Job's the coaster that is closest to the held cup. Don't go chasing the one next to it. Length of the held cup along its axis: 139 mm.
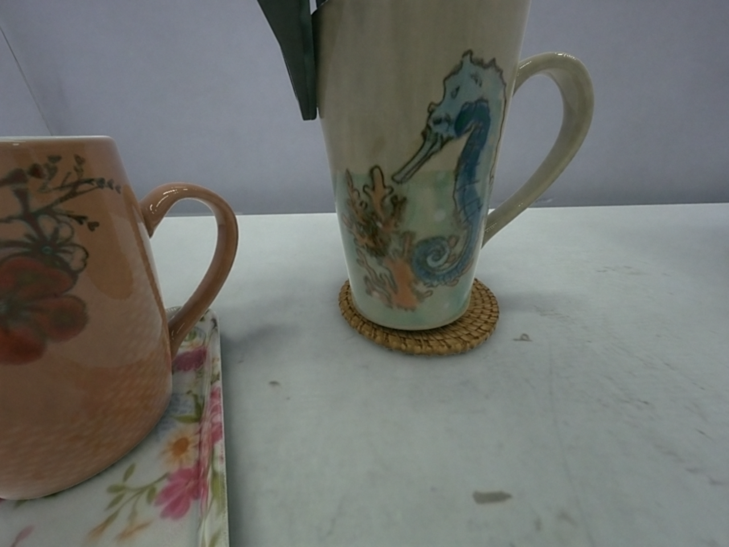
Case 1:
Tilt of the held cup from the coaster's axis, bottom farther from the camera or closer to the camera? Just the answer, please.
closer
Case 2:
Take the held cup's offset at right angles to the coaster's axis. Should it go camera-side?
No.
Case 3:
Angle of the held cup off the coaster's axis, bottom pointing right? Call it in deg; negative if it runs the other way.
4
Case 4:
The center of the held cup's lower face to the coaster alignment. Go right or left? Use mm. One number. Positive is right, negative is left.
5.8
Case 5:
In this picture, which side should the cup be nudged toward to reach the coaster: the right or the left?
It should be nudged toward the right.
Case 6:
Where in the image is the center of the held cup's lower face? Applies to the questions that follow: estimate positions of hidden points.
(408, 295)
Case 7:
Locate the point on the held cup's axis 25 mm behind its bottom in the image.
(409, 261)
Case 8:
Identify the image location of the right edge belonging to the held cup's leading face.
(468, 298)
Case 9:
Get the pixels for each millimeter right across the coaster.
1.5
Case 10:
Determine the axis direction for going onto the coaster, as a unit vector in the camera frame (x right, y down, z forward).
[0.00, 0.88, 0.47]
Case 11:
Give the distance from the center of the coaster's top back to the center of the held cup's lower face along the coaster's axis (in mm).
3.0
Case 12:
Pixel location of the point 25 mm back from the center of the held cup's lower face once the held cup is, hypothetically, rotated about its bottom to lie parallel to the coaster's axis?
(411, 261)
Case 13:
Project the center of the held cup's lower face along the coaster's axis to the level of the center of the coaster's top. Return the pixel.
(408, 299)
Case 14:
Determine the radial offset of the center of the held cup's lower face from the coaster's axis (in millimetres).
11.4
